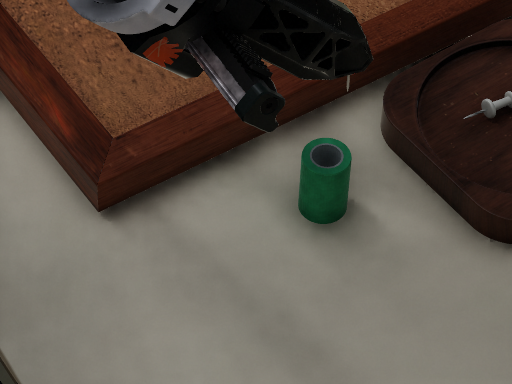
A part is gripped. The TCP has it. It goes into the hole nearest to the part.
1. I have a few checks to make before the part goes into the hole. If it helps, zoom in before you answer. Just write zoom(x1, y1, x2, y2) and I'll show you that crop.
zoom(280, 50, 430, 200)
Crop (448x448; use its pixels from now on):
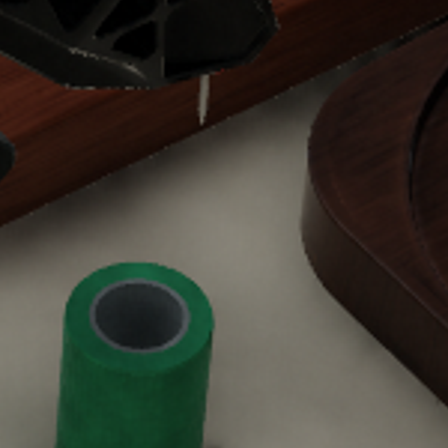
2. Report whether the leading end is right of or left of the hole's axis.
Right
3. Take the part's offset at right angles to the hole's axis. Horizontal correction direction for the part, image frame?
left
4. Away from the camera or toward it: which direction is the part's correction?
Toward the camera.
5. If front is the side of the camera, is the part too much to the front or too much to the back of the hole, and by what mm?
Too much to the back, 5.6 mm.
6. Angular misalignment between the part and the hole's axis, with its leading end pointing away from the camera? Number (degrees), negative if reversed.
-4
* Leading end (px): [201, 123]
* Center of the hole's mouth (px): [139, 315]
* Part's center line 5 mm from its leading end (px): [203, 92]
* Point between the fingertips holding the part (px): [237, 13]
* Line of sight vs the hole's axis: 42°
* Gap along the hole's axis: 29.2 mm
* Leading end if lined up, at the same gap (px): [153, 153]
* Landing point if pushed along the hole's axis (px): [186, 286]
